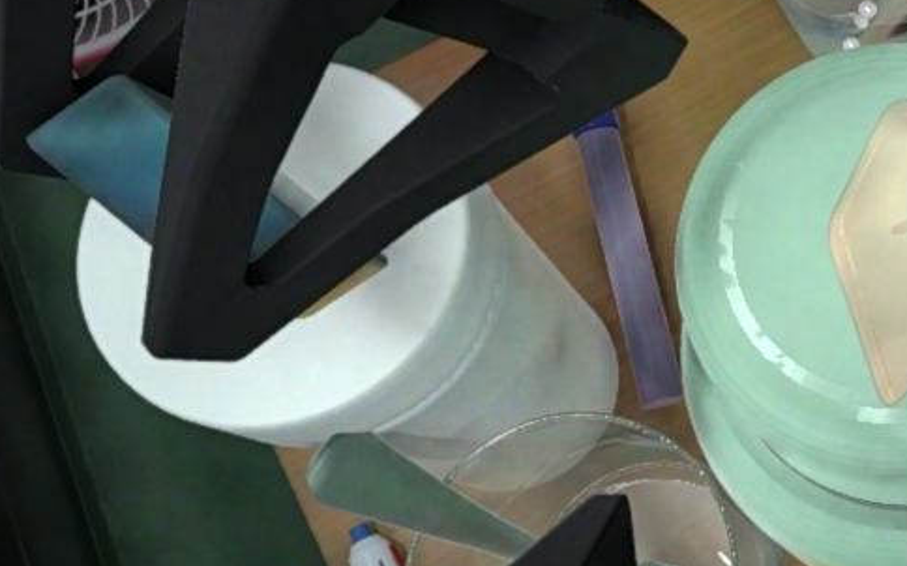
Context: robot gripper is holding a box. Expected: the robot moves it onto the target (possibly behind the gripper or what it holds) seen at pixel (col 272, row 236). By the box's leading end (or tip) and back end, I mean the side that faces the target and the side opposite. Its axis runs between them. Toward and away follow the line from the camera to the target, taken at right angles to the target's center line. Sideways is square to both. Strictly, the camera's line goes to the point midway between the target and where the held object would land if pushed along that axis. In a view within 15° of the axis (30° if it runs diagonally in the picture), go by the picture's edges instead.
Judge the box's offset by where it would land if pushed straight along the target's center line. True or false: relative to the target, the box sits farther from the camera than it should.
False
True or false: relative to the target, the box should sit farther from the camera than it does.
True
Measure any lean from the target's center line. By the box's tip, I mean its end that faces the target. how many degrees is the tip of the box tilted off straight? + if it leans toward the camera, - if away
+7.8°
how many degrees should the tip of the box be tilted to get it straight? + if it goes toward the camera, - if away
-7.8°
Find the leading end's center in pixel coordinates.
(262, 224)
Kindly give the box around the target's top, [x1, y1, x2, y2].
[76, 58, 464, 427]
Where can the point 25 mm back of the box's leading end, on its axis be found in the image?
(162, 181)
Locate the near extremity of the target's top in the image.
(429, 333)
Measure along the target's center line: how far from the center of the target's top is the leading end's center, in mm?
33.3 mm
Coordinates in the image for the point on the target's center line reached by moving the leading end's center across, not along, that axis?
(188, 184)
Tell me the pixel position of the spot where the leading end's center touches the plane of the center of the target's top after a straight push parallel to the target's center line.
(338, 271)
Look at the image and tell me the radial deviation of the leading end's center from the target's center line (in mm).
14.4 mm
